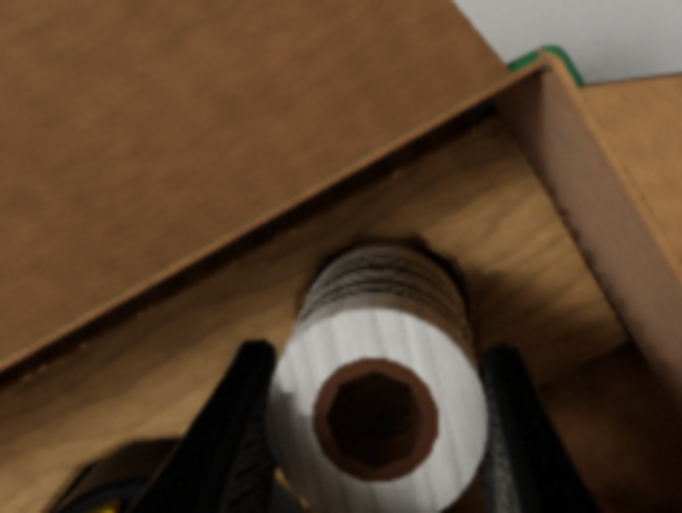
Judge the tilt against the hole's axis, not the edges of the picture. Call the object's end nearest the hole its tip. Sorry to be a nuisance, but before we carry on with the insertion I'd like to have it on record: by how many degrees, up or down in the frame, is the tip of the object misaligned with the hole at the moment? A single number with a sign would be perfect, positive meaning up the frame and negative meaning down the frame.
+3°

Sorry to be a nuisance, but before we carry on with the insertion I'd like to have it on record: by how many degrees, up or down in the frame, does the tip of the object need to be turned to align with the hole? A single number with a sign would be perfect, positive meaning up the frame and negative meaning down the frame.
-3°
